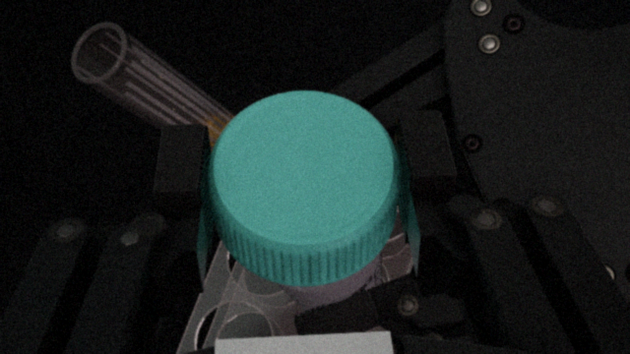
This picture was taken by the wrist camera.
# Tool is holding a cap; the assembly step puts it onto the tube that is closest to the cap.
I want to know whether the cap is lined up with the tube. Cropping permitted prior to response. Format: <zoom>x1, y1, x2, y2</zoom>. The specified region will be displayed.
<zoom>140, 30, 460, 350</zoom>
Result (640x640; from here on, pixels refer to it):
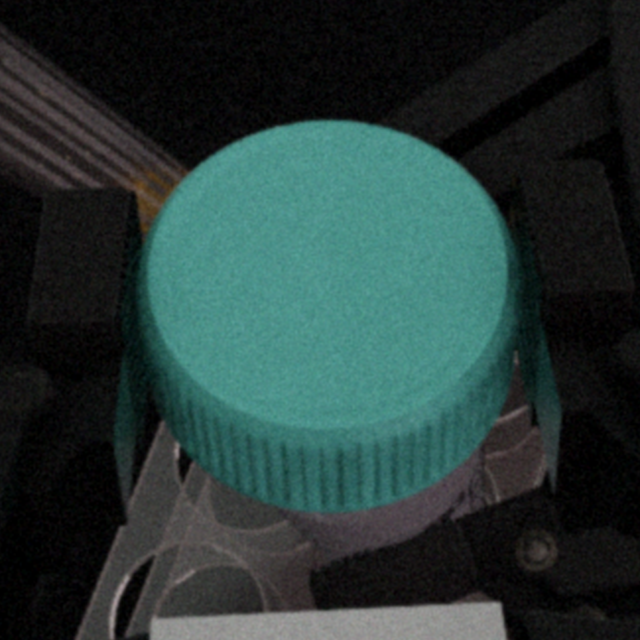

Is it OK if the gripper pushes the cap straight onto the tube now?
No. Swing the cap's top 5° left and 13° down in the image, pivoting on its bottom. Then guide it straight on.
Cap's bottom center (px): (330, 342)
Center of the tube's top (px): (346, 390)
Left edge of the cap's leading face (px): (147, 340)
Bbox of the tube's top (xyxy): [215, 265, 478, 523]
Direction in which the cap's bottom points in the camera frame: [0.01, 0.51, 0.86]

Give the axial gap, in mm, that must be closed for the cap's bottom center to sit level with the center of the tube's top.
Unclear from nearly end-on: about 8 to 25 mm. A side view would settle it.
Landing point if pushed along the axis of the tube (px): (349, 389)
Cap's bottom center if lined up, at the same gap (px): (327, 343)
